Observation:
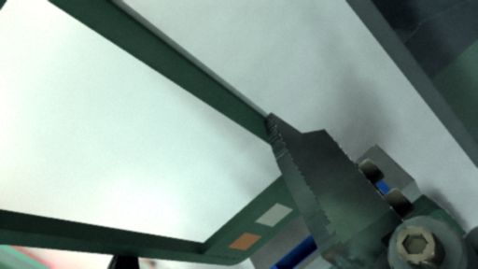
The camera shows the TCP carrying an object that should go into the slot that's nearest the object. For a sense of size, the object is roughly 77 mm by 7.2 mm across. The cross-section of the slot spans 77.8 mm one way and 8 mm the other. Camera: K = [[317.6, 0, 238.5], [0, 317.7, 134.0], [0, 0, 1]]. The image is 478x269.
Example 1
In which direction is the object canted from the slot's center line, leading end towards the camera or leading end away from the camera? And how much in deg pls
towards, 5 degrees
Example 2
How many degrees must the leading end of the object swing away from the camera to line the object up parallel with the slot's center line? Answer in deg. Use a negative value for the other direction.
5
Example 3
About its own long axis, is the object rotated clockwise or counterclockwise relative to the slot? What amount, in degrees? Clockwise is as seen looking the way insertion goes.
clockwise, 2 degrees
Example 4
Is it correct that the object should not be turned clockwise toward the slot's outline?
Yes
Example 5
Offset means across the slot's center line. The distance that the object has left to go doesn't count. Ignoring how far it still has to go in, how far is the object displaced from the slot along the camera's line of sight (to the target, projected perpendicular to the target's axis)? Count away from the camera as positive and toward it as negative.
+10.9 mm
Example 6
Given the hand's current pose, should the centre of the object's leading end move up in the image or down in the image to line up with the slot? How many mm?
down, 0.5 mm
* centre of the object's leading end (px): (285, 220)
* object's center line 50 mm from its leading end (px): (227, 200)
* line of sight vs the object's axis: 30 degrees
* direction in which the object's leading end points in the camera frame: [0.59, 0.36, 0.73]
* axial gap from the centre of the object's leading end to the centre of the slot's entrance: 35.5 mm
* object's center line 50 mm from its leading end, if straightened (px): (234, 206)
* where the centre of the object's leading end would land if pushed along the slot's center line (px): (309, 226)
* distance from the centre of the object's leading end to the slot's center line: 10.9 mm
